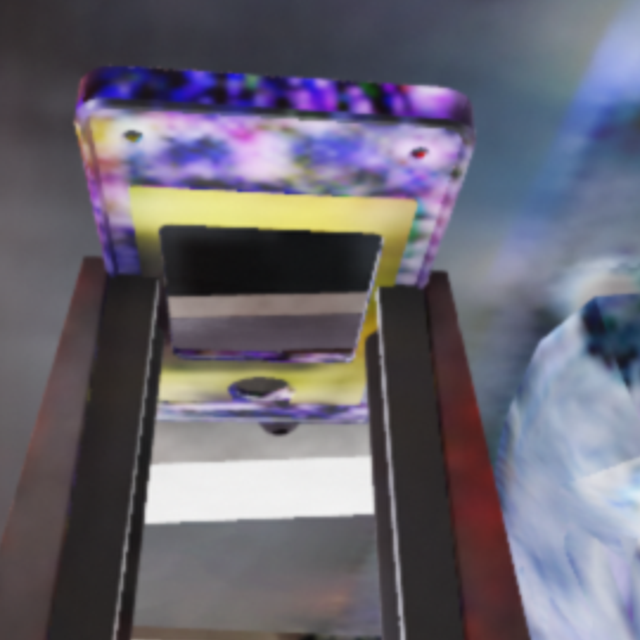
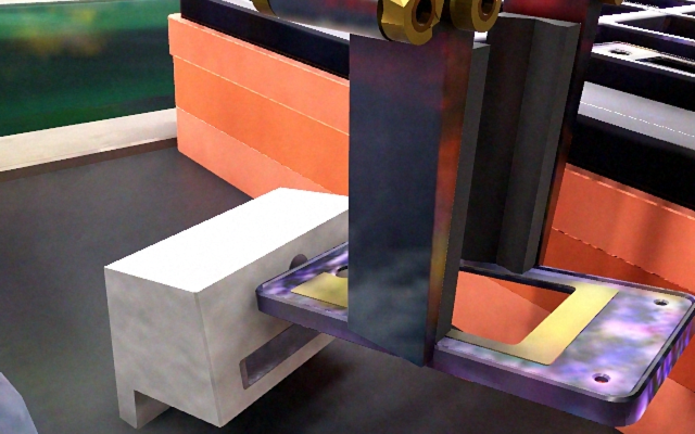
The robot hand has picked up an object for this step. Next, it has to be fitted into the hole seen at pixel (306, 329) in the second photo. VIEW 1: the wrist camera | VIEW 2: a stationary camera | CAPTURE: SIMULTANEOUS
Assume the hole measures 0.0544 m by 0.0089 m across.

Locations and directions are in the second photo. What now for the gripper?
Swing the object's tail end 4 degrees farther from the camera, pivoting on its leading end. Move the object 18.8 mm down in the image and 7.7 mm farther from the camera. Then guide it straight in.
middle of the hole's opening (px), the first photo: [279, 333]
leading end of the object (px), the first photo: [260, 409]
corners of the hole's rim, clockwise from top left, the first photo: [160, 319], [394, 313], [397, 347], [158, 353]
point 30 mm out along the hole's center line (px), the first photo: [274, 263]
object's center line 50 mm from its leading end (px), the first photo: [266, 298]
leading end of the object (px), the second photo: [311, 267]
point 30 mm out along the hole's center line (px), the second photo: [387, 352]
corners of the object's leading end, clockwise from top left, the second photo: [251, 287], [360, 232], [362, 250], [254, 308]
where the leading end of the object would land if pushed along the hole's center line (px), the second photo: [307, 266]
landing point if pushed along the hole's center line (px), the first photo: [260, 413]
